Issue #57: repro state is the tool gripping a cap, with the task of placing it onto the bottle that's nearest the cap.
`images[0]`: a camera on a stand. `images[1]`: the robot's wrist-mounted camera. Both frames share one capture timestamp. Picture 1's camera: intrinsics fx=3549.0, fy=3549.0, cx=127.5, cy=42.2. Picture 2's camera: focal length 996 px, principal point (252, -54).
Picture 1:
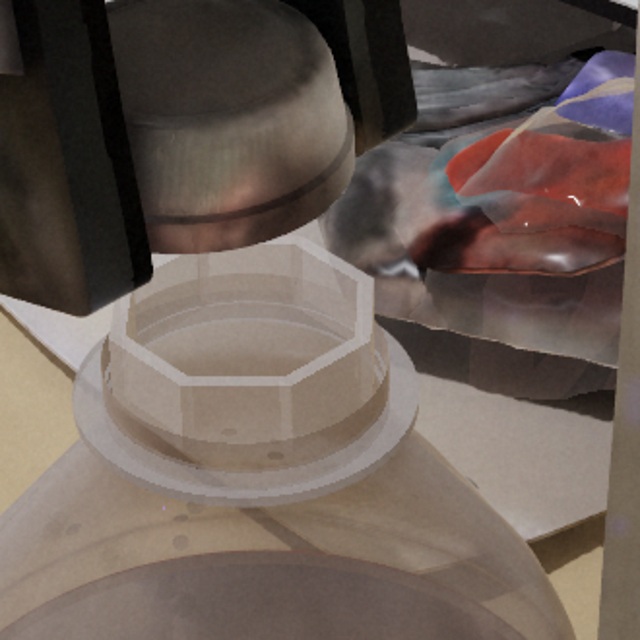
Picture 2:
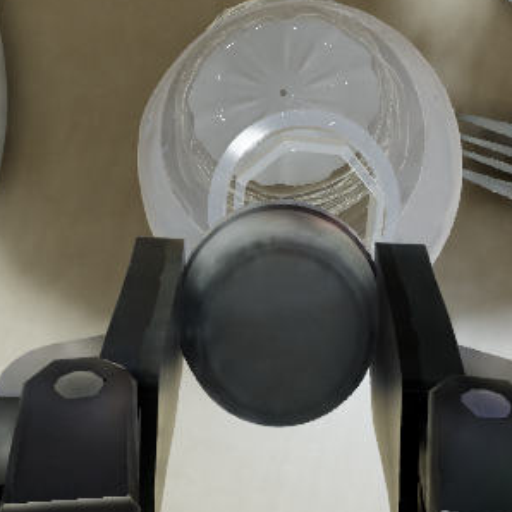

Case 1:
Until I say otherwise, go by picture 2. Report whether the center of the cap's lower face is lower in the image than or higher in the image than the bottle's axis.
lower
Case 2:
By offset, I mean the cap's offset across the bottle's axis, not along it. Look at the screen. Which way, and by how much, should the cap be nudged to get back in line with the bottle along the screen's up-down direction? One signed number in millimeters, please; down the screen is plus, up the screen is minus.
-10 mm
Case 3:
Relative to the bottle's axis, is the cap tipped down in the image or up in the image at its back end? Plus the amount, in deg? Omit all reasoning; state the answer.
1° down
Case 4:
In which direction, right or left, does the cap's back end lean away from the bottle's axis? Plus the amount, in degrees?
0°
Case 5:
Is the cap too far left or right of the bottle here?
left
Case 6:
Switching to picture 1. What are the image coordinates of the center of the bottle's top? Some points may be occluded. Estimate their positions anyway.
(243, 307)
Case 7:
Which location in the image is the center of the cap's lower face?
(191, 162)
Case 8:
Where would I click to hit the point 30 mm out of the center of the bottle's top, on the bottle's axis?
(233, 13)
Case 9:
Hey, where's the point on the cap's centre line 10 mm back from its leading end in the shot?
(185, 66)
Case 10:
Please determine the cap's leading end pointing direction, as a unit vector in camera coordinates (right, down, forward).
[0.06, 0.87, 0.50]
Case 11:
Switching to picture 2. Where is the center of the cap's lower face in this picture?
(278, 303)
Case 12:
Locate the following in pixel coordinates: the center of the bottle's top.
(307, 218)
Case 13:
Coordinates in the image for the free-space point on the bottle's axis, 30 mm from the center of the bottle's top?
(320, 273)
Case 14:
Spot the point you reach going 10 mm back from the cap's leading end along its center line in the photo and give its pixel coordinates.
(280, 328)
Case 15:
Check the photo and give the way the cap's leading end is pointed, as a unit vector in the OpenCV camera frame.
[0.00, 0.02, 1.00]
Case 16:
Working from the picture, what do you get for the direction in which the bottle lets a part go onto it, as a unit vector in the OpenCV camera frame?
[0.00, 0.05, 1.00]
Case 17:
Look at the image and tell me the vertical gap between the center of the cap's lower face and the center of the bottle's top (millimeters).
9
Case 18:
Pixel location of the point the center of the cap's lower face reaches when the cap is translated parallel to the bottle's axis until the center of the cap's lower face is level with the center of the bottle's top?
(277, 285)
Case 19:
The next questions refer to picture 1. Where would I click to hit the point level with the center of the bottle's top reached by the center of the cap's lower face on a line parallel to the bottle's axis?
(194, 243)
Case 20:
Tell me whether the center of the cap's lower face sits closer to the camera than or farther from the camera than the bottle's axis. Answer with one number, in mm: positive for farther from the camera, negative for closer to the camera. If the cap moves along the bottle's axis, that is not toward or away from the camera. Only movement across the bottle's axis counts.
10
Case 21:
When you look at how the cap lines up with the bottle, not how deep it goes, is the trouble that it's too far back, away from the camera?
Yes
